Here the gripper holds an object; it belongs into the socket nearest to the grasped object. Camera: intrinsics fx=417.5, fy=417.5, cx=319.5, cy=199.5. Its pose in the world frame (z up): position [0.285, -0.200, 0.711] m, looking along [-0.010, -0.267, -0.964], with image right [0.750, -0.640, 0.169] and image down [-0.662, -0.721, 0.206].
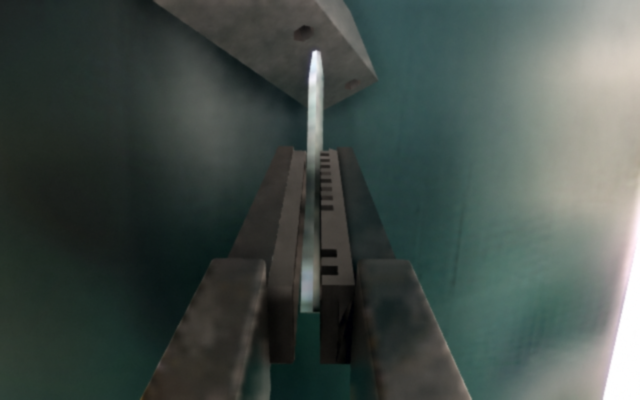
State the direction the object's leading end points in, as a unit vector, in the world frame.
[0.64, 0.60, -0.49]

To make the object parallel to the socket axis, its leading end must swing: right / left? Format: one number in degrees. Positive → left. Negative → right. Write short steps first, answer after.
Leading end at [316, 53]
50 mm back along its center line: [313, 236]
If it were straight, that would be at [381, 227]
The difference has a component of 65.5 px left
At about 4.27 px/mm, that's 65.5 / 4.27 = 15.3 mm
Its back end leans asin(15.3 / 50) = 18° that way, so its leading end points right
Answer: 18

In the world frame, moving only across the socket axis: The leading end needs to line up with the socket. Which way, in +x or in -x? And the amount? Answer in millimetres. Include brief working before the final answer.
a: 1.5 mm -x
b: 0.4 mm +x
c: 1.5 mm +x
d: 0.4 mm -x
Move right ≈ -1.5 mm, along [0.93, -0.32, 0.19]
Move away from the camera ≈ 9.8 mm, along [-0.01, -0.52, -0.85]
x: -1.5 × 0.93 + 9.8 × -0.01 = -1.5 mm
Answer: a

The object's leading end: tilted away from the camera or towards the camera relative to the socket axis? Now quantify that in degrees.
Away, 6°

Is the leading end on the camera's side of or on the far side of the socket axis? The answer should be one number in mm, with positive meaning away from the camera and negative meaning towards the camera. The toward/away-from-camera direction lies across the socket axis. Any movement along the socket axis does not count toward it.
-9.8

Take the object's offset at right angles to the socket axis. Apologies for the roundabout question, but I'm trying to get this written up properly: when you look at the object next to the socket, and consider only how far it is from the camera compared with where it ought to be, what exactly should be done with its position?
Move it farther from the camera

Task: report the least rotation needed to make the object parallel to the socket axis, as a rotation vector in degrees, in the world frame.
[6, 7, 16]

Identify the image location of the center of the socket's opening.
[303, 33]

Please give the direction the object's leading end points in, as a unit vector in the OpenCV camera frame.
[0.01, -0.95, 0.30]

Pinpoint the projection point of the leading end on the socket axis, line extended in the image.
[318, 73]

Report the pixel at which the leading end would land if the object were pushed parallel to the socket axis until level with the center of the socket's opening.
[300, 10]

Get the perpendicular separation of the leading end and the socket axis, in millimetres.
9.9 mm
